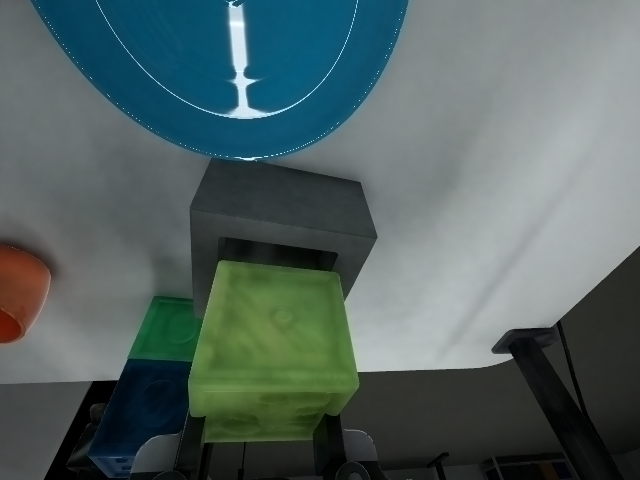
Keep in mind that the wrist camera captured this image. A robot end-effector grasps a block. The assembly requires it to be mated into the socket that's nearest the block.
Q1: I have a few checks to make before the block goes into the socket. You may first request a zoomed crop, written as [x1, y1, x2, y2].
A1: [100, 130, 450, 480]
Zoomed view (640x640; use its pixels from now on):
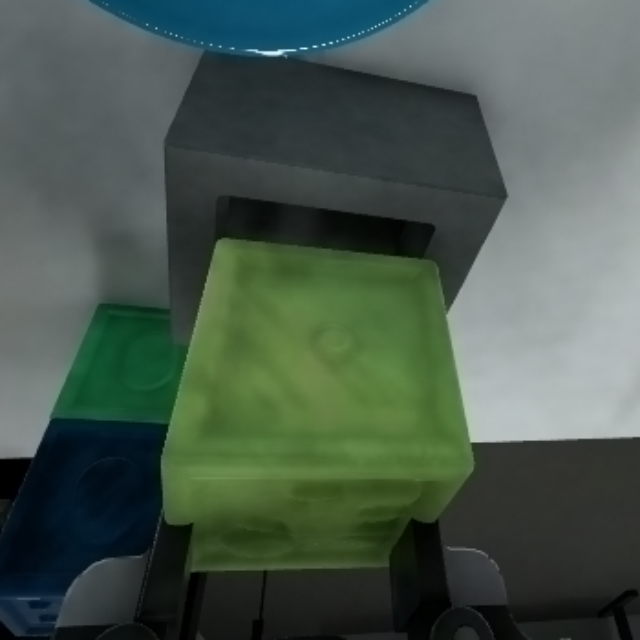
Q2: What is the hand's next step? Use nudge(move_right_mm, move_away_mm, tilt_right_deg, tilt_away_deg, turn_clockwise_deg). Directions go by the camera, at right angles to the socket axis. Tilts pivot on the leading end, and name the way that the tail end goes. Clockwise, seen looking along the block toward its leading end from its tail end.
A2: nudge(-1.0, -2.9, -1, 2, 1)
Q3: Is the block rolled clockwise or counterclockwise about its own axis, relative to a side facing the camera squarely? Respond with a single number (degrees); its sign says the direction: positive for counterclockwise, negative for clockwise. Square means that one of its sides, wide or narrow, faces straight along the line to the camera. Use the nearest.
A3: -7
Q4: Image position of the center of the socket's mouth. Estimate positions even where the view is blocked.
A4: [315, 279]
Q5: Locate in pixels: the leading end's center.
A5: [316, 314]
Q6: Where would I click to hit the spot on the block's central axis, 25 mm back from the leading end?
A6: [312, 397]
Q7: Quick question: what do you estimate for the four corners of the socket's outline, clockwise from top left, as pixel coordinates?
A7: [215, 193], [437, 224], [387, 342], [210, 326]
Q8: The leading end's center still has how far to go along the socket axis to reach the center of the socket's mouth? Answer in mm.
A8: 10.0 mm
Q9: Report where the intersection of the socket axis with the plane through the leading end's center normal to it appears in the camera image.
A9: [313, 307]
